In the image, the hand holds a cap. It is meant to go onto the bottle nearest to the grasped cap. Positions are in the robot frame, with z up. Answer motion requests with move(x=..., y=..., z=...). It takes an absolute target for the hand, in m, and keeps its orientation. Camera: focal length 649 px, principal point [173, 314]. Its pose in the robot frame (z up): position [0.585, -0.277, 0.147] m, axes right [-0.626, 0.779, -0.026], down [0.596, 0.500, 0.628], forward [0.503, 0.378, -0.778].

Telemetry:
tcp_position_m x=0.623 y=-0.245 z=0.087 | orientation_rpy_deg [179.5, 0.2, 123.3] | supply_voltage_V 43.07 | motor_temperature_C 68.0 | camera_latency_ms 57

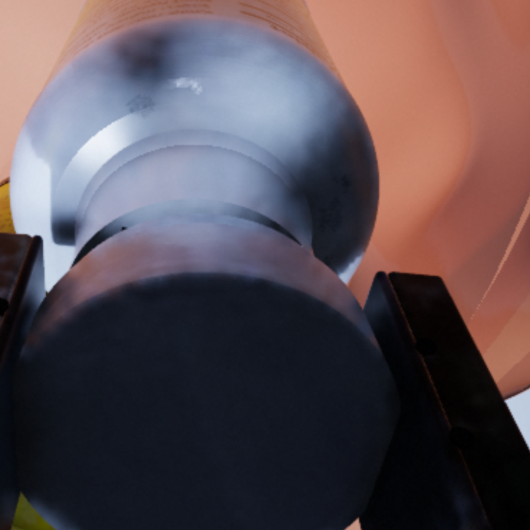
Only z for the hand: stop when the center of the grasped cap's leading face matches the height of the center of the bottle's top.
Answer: move(x=0.623, y=-0.245, z=0.082)
